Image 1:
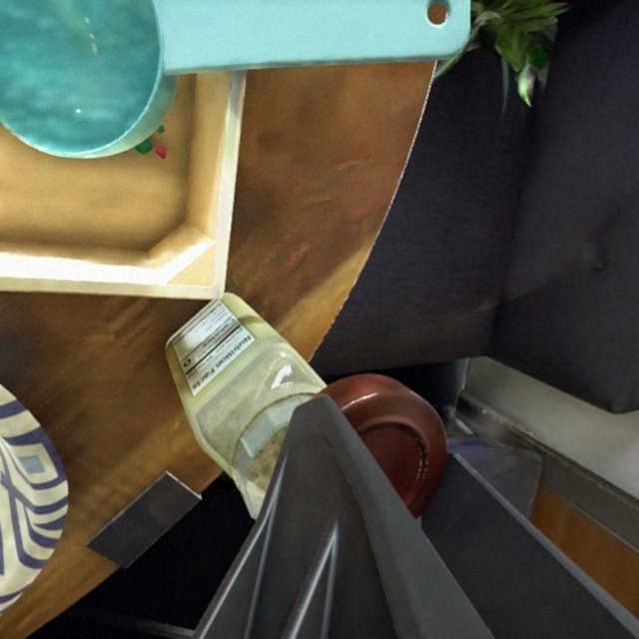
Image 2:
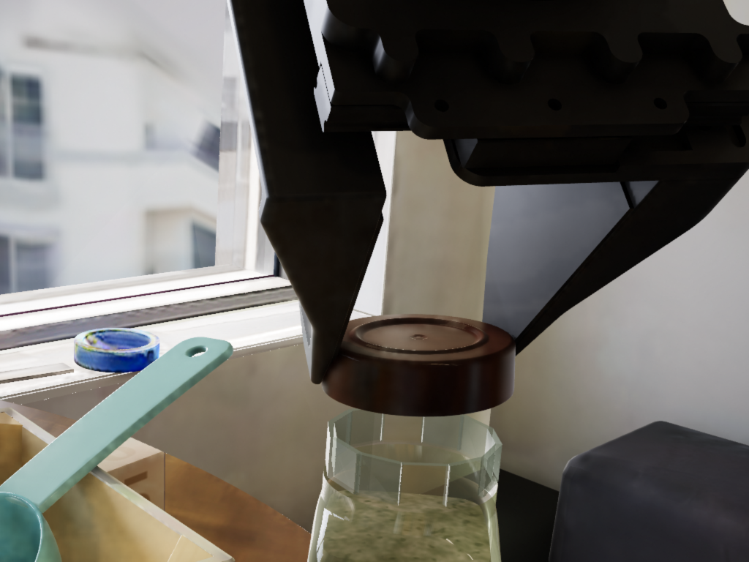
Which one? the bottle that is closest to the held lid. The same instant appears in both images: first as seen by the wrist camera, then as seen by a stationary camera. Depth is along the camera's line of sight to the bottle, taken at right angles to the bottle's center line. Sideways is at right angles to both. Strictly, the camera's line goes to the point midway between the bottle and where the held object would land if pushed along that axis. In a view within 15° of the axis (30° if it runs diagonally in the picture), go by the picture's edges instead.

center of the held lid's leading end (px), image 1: (355, 450)
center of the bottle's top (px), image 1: (308, 471)
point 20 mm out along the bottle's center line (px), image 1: (341, 519)
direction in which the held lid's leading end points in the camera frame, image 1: [-0.39, -0.24, 0.89]
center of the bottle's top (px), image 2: (414, 432)
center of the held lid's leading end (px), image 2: (417, 385)
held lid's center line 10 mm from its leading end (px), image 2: (418, 344)
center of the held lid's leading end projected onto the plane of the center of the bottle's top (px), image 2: (414, 412)
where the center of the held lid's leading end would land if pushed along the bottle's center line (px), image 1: (343, 438)
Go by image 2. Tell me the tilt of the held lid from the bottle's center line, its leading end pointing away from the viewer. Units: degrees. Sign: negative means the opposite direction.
0.0
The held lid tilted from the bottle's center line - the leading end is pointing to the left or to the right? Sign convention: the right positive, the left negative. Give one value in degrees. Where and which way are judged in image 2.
3.7
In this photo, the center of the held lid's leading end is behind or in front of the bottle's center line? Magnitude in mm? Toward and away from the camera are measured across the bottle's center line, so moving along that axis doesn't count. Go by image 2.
14 mm behind
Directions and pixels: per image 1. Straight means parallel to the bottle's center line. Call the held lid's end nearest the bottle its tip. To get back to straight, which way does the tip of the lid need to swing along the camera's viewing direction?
Toward the camera
